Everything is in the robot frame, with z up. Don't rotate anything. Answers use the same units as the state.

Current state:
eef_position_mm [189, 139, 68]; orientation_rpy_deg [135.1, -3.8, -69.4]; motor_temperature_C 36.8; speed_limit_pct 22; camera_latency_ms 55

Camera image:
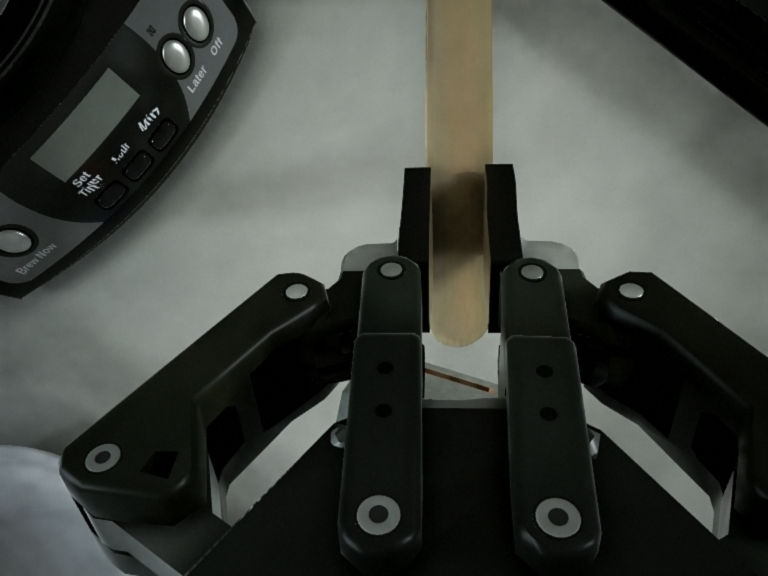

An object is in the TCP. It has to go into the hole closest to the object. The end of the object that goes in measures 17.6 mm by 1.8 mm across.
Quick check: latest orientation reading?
[135.1, -3.8, -69.4]
